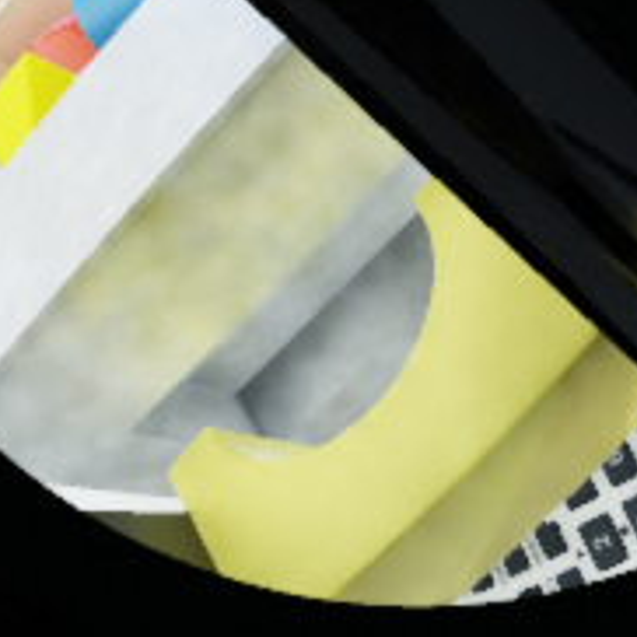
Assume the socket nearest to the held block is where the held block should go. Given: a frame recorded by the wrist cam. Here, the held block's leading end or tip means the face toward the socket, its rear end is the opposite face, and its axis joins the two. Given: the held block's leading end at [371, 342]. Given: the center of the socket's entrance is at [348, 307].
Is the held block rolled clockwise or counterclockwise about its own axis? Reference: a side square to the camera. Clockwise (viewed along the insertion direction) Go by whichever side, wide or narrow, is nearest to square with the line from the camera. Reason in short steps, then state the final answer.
Across its leading end, its midline runs from [242, 482] to [518, 174]
Square to the camera, that would run from [193, 464] to [546, 214]
So it's rolled about 22° counterclockwise
=> counterclockwise
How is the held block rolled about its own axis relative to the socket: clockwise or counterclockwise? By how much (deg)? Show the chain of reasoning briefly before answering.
Across its leading end, its midline runs from [242, 482] to [518, 174]
Matched to the socket, that would run from [232, 480] to [525, 180]
So it's rolled about 4° counterclockwise
=> 4° counterclockwise
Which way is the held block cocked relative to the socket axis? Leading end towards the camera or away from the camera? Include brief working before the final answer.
If it were straight, the held block would be seen about 62° from end-on
It's seen about 56° from end-on
Its rear end leans 62 - 56 = 6° towards the camera, so its leading end points away from the camera
=> away
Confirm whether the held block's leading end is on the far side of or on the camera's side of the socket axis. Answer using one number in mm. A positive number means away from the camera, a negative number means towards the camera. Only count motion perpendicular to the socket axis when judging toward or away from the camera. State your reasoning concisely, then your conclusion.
Leading end at [371, 342], socket at [348, 307]
Gap along the axis ≈ 6.5 mm
Pushed straight in, it lands at [347, 307]
Its miss has a component of 0.3 px towards the camera
Scale that way ≈ 3.72 px/mm
Offset = 0.3 / 3.72 = 0.1 mm
=> -0.1
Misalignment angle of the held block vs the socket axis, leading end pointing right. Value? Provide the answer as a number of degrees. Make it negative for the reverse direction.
0
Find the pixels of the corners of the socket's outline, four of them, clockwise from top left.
[456, 97], [548, 185], [271, 455], [128, 432]
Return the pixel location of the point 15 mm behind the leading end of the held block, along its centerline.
[431, 423]
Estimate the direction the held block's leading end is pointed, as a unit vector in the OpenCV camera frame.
[-0.51, -0.52, 0.69]
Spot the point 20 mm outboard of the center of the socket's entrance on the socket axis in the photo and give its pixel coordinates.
[429, 417]
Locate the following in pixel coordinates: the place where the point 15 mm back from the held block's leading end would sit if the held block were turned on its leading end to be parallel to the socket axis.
[434, 427]
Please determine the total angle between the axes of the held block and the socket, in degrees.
6
